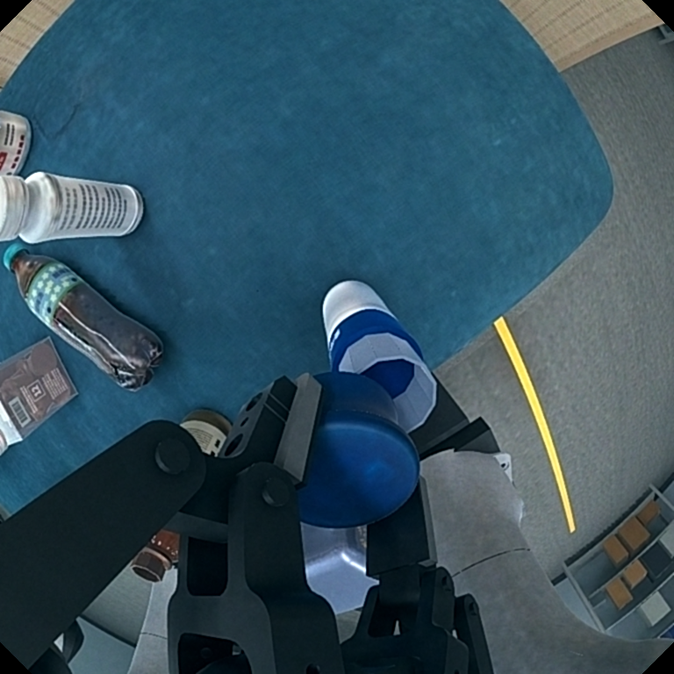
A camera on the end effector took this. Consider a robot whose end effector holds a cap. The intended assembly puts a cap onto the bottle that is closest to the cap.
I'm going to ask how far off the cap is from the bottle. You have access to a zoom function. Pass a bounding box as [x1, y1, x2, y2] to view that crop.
[180, 280, 510, 610]
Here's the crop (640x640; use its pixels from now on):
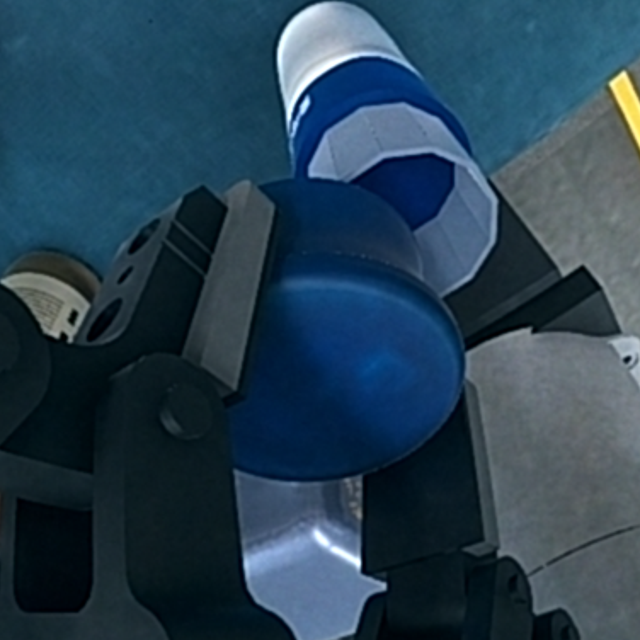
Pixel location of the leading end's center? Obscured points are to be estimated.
(304, 282)
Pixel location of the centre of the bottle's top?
(410, 233)
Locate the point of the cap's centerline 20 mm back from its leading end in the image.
(311, 348)
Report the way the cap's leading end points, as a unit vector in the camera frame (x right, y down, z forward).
[-0.05, -0.33, 0.94]
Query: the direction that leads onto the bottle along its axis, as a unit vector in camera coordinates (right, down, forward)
[-0.06, -0.31, 0.95]
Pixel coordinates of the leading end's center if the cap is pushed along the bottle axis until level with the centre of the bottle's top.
(302, 259)
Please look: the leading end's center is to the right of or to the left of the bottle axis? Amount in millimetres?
Left, 23.2 mm
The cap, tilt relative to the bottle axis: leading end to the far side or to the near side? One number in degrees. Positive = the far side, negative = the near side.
-1
